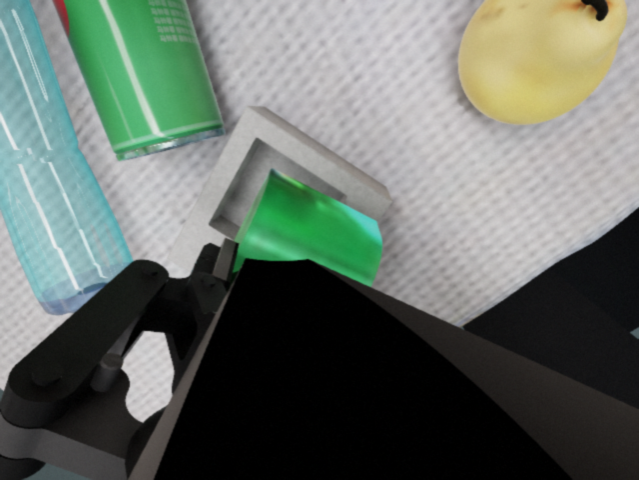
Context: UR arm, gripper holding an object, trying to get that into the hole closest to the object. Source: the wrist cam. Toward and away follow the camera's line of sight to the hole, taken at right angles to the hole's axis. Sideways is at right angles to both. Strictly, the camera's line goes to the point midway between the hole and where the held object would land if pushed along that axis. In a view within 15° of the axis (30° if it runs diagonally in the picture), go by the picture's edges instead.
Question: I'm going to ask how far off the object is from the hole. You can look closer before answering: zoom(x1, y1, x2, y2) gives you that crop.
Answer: zoom(120, 20, 460, 360)
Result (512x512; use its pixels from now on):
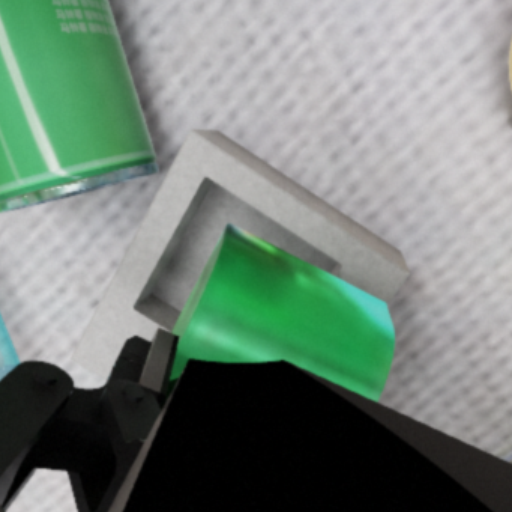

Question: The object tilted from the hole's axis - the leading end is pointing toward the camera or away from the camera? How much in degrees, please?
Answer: Toward, 7 degrees

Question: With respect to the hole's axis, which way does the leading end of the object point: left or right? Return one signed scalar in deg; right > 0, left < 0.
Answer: -12

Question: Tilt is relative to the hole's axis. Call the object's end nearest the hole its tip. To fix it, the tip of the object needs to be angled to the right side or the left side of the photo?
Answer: It needs to be angled to the right side.

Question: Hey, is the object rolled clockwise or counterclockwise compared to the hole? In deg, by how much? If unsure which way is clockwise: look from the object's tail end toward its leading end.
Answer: Counterclockwise, 3 degrees

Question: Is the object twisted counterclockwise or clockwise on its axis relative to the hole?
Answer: Counterclockwise

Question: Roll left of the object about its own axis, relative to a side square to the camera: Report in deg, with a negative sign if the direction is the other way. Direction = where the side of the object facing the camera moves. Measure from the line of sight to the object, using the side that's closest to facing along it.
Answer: -26

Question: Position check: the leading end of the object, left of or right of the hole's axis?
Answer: Right

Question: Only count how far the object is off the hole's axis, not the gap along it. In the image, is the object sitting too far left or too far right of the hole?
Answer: Right

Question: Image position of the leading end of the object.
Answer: (268, 334)

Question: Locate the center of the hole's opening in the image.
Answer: (234, 287)

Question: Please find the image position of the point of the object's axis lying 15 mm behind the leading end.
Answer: (267, 356)

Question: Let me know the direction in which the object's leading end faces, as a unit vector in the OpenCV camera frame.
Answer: [-0.03, -0.51, 0.86]

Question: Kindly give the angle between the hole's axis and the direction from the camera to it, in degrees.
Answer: 18 degrees

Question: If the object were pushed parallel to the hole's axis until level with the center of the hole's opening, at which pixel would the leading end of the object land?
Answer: (278, 311)

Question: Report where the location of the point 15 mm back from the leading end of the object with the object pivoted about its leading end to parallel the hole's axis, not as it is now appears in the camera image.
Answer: (262, 348)
